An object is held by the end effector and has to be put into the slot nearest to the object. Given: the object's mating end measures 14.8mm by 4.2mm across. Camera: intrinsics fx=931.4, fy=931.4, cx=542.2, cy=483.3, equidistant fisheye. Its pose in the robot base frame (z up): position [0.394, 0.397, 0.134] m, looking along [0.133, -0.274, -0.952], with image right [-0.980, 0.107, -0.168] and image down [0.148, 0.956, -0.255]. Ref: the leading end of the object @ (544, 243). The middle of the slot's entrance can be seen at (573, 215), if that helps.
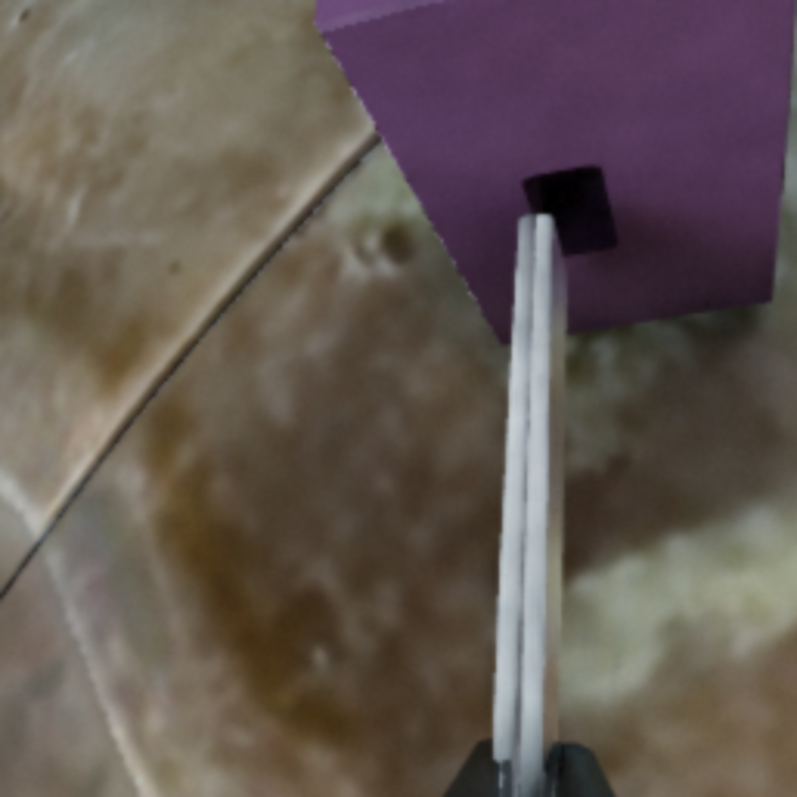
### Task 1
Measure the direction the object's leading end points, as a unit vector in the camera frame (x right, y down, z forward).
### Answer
[0.03, -0.96, 0.26]
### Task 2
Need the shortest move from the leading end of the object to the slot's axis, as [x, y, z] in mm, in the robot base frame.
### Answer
[-4.0, 0.0, -0.5]
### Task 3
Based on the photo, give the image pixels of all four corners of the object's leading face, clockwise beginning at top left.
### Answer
(518, 212), (553, 210), (567, 271), (536, 272)
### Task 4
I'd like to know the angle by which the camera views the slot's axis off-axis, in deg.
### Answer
58
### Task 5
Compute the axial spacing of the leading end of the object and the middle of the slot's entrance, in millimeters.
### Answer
4
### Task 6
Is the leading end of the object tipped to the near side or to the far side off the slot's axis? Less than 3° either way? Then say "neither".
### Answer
neither
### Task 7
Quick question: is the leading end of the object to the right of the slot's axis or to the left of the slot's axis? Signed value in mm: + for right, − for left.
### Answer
-4
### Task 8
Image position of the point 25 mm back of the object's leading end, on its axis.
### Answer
(537, 438)
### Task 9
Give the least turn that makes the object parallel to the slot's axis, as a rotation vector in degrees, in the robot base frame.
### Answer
[-1, 0, 8]
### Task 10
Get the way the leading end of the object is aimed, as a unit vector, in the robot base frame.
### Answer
[-0.14, -0.99, -0.01]
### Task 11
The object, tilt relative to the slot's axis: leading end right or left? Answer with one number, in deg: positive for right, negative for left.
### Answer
8
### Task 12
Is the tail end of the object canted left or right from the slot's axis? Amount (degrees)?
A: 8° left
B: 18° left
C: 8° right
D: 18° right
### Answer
A
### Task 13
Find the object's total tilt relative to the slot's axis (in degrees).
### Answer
8
